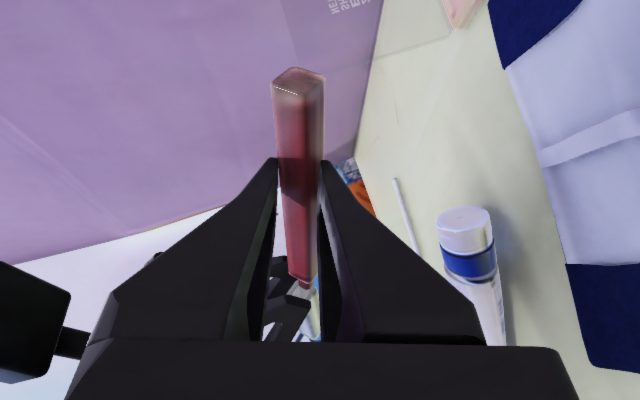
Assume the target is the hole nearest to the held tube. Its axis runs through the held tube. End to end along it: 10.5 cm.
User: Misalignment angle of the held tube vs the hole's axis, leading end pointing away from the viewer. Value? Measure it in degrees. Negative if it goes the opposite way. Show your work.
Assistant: If it were straight, the held tube would be seen about 29° from end-on
It's seen about 31° from end-on
Its tail end leans 31 - 29 = 2° away from the viewer, so its leading end points toward the viewer
Answer: -2

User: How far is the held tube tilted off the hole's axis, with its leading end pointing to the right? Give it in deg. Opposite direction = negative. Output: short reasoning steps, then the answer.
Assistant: Leading end at [306, 283]
50 mm back along its center line: [303, 213]
If it were straight, that would be at [286, 219]
The difference has a component of 17.4 px to the right
At about 2.69 px/mm, that's 17.4 / 2.69 = 6.5 mm
Its tail end leans asin(6.5 / 50) = 7° that way, so its leading end points to the left
Answer: -7

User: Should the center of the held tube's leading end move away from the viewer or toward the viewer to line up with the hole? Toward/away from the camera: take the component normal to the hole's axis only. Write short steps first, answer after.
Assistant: Leading end at [306, 283], hole at [301, 293]
Gap along the axis ≈ 1.5 mm
Pushed straight in, it lands at [306, 284]
Its miss has a component of 6.3 px away from the viewer
Scale that way ≈ 1.92 px/mm
Offset = 6.3 / 1.92 = 3.3 mm
Answer: Toward

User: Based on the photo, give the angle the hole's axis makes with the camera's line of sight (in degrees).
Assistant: 28

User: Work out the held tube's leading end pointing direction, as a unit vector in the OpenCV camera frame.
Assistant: [0.00, 0.68, 0.73]

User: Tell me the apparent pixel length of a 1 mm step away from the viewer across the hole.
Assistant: 1.9

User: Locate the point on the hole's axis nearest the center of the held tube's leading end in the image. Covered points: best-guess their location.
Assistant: [300, 291]
